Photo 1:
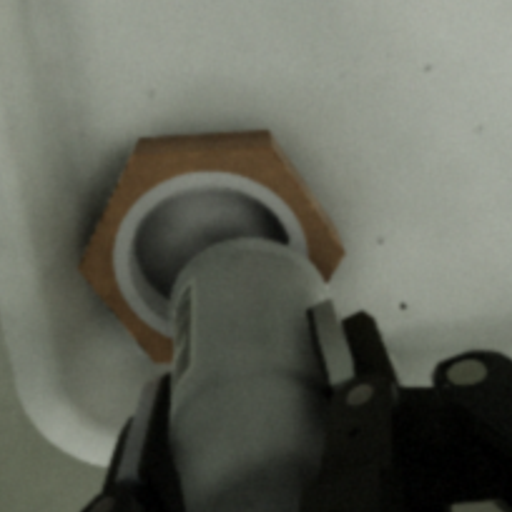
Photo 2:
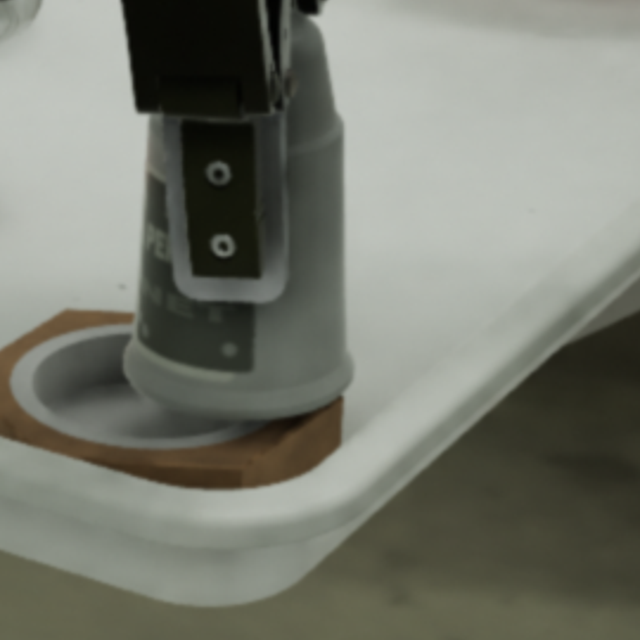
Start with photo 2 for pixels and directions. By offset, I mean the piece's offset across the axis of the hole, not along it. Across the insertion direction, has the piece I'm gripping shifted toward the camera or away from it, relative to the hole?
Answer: It has shifted away from the camera.
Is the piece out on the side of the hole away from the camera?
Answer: Yes
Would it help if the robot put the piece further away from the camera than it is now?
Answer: No
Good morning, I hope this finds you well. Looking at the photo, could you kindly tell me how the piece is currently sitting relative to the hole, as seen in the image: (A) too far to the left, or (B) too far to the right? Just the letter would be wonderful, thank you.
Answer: B
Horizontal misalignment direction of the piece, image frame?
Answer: right
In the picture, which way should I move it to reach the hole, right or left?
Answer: left
